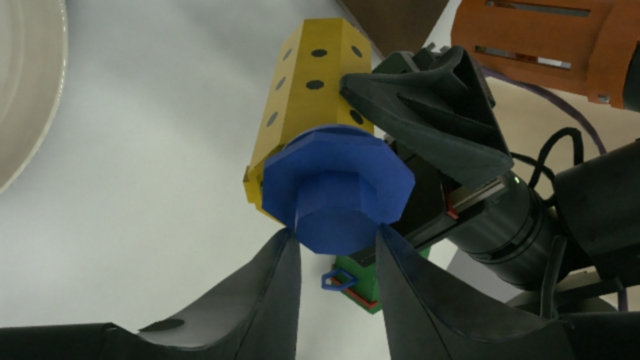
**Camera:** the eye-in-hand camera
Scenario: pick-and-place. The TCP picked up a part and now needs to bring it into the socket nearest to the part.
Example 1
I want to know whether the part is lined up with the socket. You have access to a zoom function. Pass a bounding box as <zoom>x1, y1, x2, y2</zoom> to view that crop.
<zoom>180, 0, 510, 330</zoom>
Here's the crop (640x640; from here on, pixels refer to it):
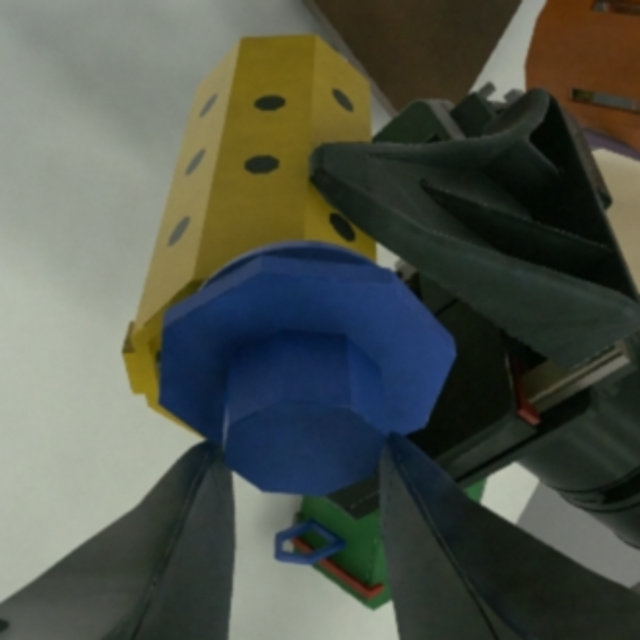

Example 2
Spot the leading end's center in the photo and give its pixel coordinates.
(300, 314)

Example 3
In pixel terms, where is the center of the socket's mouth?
(257, 373)

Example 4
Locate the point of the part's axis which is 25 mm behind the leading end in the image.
(303, 431)

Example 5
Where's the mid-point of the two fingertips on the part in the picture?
(299, 418)

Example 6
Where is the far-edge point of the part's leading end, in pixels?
(292, 381)

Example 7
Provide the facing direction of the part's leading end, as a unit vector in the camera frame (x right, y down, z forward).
[0.00, -0.75, 0.67]

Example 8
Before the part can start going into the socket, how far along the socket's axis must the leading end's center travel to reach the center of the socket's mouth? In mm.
3.1 mm

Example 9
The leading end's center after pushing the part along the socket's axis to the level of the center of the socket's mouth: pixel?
(301, 303)

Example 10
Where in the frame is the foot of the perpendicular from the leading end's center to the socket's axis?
(256, 385)

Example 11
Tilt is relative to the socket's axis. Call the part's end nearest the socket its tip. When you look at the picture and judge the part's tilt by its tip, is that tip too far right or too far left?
The tip is too far left.

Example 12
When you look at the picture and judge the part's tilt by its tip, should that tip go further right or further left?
The tip should go further right.

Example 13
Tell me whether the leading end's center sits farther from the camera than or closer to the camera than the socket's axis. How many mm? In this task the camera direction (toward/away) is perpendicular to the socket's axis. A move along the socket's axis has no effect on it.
closer, 18.3 mm

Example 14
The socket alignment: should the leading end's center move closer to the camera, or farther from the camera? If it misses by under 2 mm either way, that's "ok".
farther

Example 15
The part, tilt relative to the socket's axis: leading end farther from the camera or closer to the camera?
closer

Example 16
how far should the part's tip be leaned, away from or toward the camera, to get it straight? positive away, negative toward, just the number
+5°
